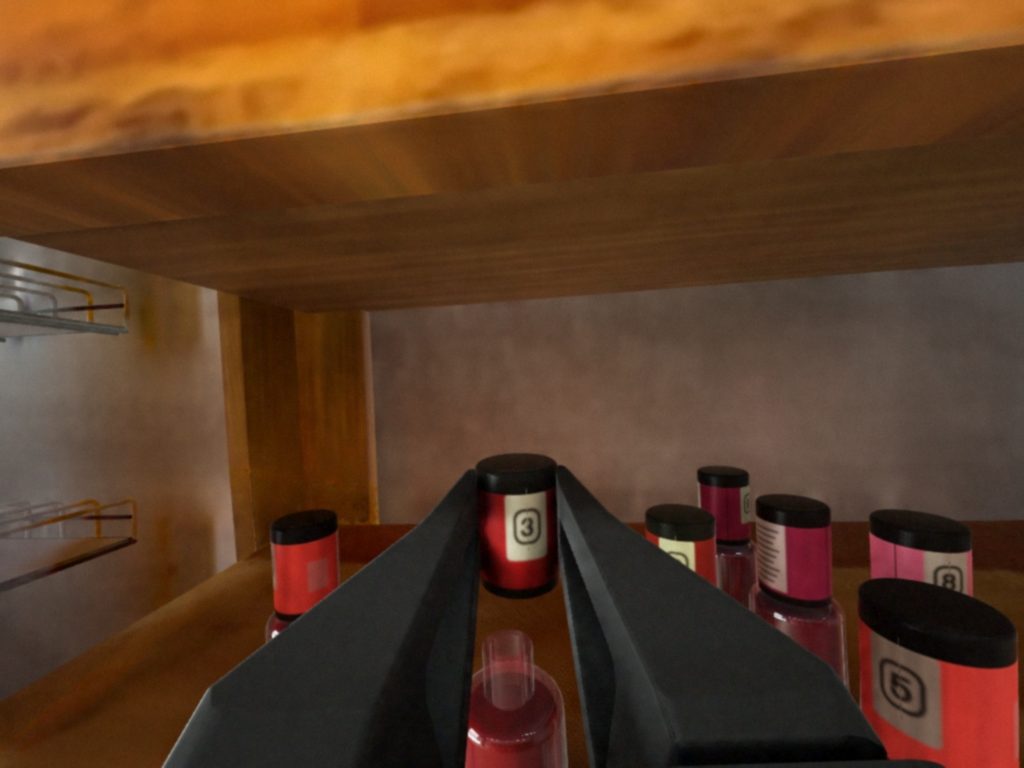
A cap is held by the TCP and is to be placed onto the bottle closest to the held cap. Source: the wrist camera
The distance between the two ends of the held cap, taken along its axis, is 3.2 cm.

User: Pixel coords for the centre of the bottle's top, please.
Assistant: (507, 644)

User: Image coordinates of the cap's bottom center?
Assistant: (520, 576)

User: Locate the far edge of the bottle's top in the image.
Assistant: (507, 629)

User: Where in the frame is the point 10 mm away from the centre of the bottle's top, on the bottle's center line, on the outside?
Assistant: (505, 606)

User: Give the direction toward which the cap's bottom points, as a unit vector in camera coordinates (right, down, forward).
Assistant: [0.03, 1.00, 0.06]

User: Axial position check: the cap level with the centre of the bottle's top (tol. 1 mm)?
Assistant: No

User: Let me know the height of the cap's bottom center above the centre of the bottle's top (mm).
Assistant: 14

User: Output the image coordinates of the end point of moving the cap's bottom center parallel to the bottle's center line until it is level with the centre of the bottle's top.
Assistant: (522, 628)

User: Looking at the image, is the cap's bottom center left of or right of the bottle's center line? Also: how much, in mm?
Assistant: 4 mm right

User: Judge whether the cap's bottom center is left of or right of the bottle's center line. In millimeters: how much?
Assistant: 4 mm right

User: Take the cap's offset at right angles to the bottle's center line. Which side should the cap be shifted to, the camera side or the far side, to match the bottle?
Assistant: The camera side, 7 mm.

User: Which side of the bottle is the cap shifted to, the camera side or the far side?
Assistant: The far side, 7 mm.

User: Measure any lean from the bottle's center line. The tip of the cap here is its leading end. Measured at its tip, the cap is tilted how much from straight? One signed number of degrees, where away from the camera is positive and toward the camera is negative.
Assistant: +3°

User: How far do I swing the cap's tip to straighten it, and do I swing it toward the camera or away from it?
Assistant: 3°, toward the camera
